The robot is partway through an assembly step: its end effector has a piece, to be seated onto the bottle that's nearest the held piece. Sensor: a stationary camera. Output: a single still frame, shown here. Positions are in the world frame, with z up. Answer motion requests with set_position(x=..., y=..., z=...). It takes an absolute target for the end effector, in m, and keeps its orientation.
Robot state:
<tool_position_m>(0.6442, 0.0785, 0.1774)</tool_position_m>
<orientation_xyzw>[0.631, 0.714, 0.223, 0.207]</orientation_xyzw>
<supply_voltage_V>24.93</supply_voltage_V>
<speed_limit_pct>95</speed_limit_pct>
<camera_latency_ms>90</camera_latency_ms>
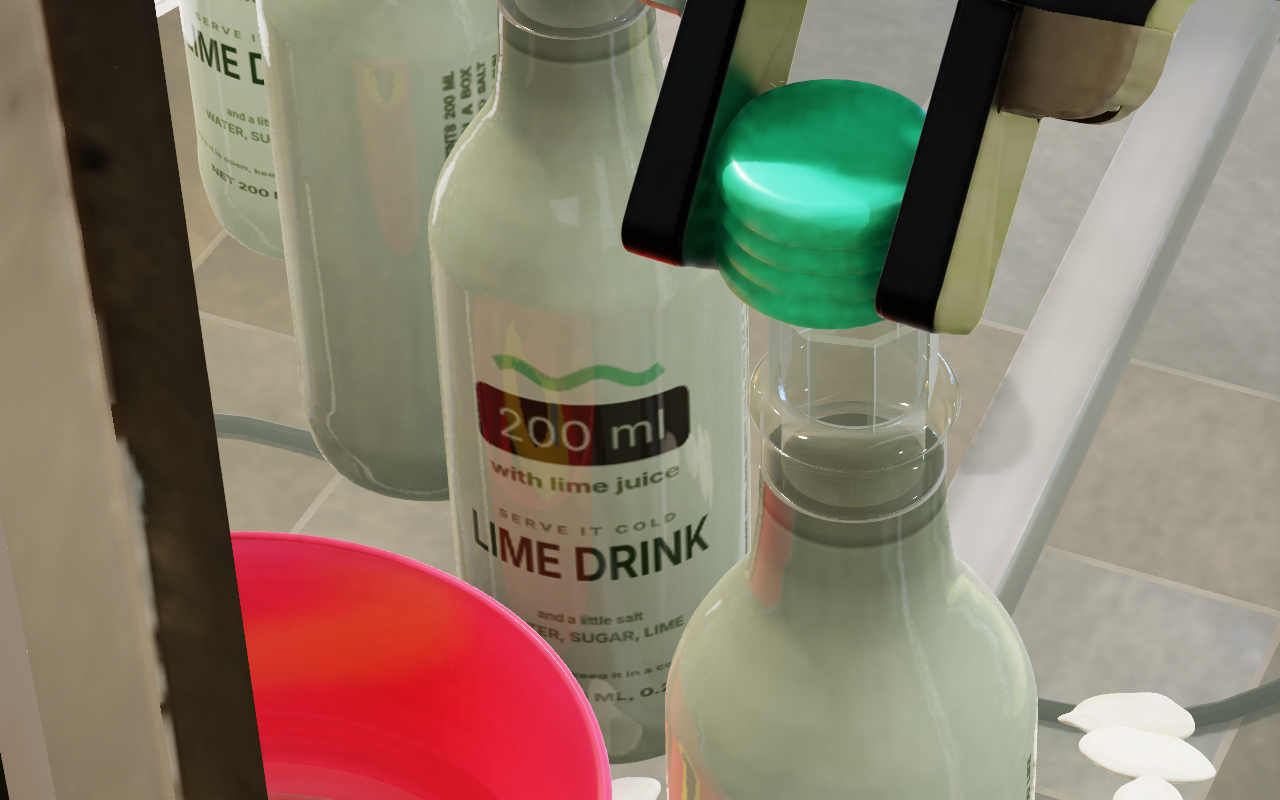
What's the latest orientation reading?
[0.631, 0.714, 0.223, 0.207]
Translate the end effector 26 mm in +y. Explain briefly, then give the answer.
Now at (0.6442, 0.0785, 0.1774)
Move by (0.0000, 0.0260, 0.0000)
x: 0.6442 + 0.0000 = 0.6442
y: 0.0785 + 0.0260 = 0.1045
z: 0.1774 + 0.0000 = 0.1774
Answer: set_position(x=0.6442, y=0.1045, z=0.1774)
